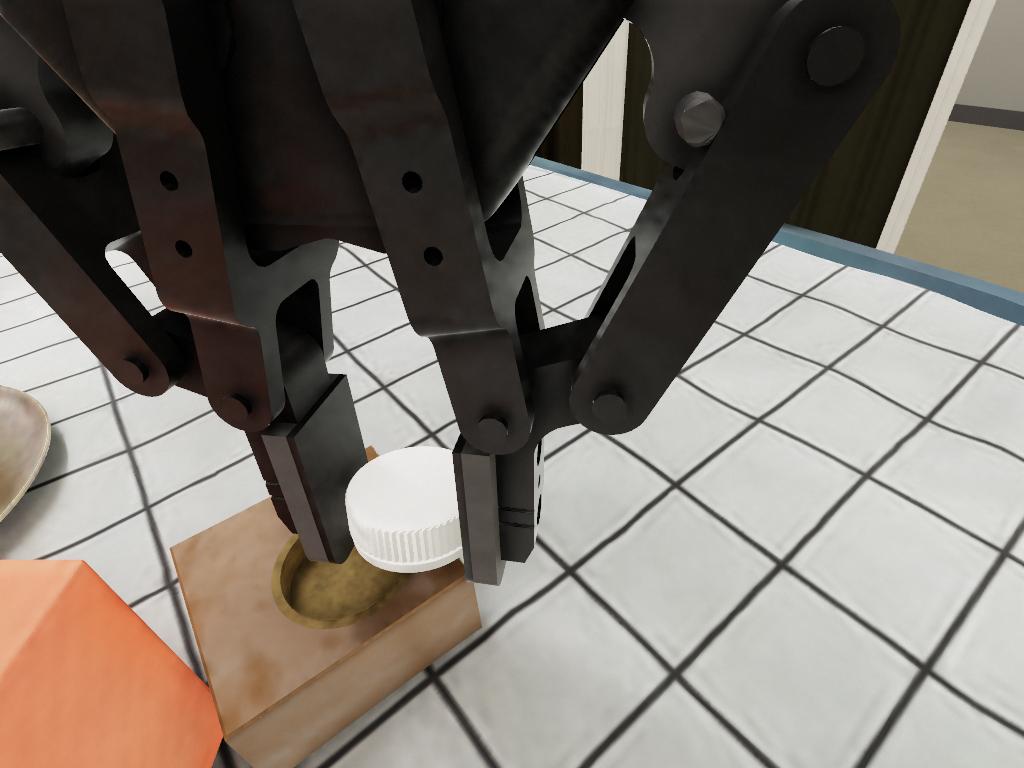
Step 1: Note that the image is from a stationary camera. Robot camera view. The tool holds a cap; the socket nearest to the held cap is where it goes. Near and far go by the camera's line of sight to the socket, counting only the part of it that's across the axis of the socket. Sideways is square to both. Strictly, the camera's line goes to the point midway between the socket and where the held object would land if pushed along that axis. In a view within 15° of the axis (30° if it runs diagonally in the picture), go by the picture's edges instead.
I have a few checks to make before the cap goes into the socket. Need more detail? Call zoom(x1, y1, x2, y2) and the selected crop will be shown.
zoom(200, 248, 720, 768)
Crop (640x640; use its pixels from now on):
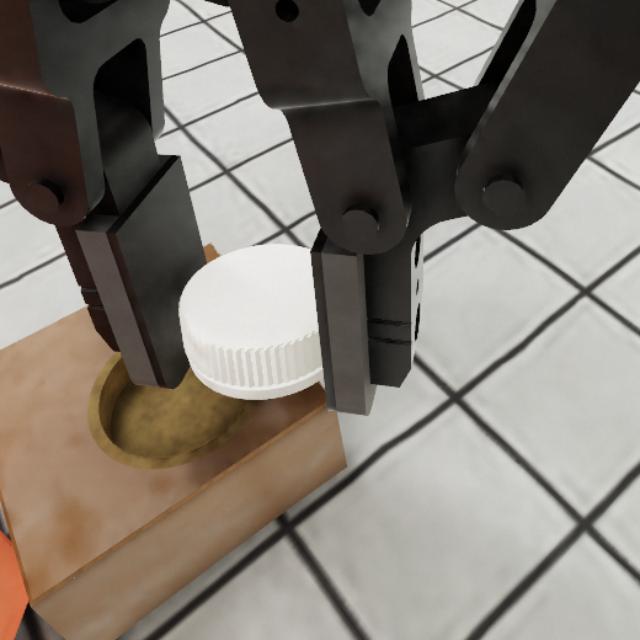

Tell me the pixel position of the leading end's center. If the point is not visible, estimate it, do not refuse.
(269, 340)

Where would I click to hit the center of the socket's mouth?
(177, 384)

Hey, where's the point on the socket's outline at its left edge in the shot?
(99, 417)

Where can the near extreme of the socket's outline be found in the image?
(196, 448)

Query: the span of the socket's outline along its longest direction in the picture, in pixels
167

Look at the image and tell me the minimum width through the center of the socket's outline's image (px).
122

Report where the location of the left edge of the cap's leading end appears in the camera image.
(189, 365)

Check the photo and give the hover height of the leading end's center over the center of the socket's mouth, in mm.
14.8

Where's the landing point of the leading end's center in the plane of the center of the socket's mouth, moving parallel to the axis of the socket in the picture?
(282, 385)

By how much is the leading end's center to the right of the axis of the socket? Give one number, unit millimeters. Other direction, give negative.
18.6

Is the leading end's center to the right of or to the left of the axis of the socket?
right

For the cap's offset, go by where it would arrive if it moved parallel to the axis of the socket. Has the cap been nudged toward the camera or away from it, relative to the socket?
Toward it

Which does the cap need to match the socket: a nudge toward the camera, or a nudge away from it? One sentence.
It needs a nudge away from the camera.

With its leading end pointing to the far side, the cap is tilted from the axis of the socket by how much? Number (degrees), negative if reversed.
-9

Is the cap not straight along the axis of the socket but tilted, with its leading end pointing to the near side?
yes

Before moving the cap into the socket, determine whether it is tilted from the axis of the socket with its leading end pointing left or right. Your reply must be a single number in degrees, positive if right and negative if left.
-7
